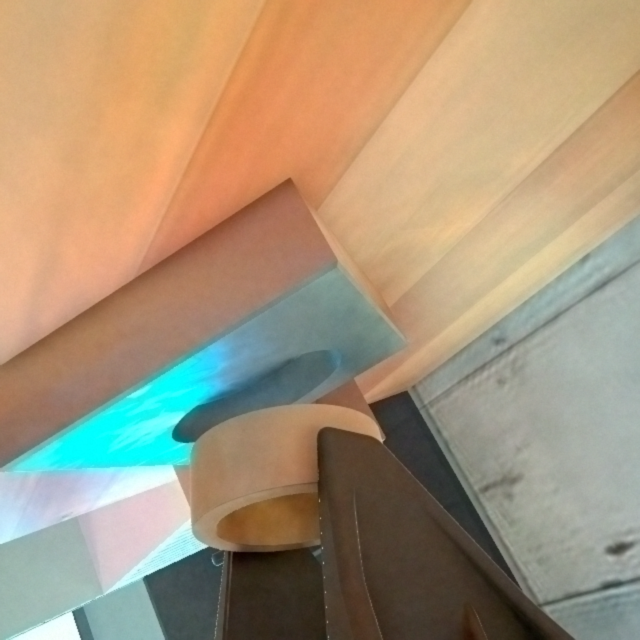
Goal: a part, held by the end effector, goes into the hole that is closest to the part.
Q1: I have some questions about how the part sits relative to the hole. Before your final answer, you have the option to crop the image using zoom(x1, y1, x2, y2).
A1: zoom(10, 220, 380, 590)
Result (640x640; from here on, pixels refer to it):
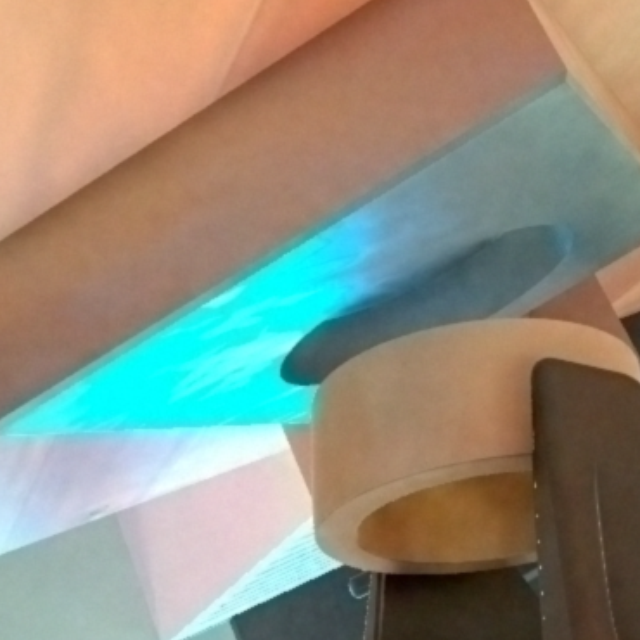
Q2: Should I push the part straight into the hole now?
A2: Not yet. Swing the part's rear end 17° to the right and 16° away from the viewer, pivoting on its leading end. Move the part 3.4 mm away from the viewer. Then slide it straight in.
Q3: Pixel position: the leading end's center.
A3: [478, 396]
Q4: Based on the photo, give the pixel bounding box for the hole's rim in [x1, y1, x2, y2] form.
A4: [280, 224, 572, 385]
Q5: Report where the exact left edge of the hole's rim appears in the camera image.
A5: [284, 381]
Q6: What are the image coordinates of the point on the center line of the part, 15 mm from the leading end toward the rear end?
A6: [493, 519]
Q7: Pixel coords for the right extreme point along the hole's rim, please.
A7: [573, 239]
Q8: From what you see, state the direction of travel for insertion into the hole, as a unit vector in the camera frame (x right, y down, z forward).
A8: [-0.45, -0.84, 0.31]
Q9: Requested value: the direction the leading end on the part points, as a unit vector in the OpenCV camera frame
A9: [-0.15, -0.81, 0.57]
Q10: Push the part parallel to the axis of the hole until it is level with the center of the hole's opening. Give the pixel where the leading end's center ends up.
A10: [432, 301]
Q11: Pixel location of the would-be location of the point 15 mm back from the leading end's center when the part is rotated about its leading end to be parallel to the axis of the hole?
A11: [534, 512]
